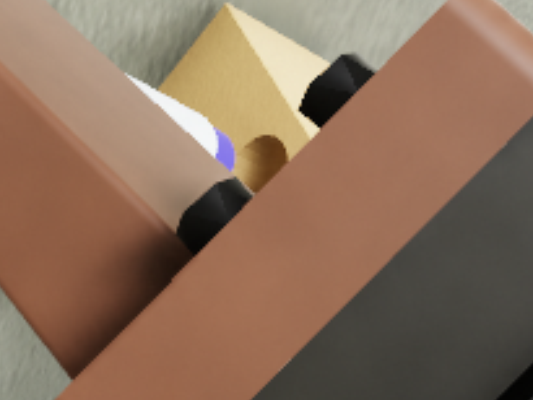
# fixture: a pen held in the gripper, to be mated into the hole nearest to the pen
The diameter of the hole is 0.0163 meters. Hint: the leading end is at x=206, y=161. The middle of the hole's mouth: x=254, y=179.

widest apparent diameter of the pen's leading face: 67 px
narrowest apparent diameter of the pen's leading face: 57 px
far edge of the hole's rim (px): x=229, y=168
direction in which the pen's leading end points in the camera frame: [0.36, 0.29, 0.88]
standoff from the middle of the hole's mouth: 9.3 mm
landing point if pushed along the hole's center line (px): x=247, y=179
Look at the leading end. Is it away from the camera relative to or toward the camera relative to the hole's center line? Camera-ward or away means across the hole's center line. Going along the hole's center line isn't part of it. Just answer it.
away
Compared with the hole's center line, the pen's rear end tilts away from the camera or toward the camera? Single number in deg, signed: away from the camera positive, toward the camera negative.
-24
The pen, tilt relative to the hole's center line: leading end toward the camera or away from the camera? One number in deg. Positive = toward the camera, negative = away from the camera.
-24
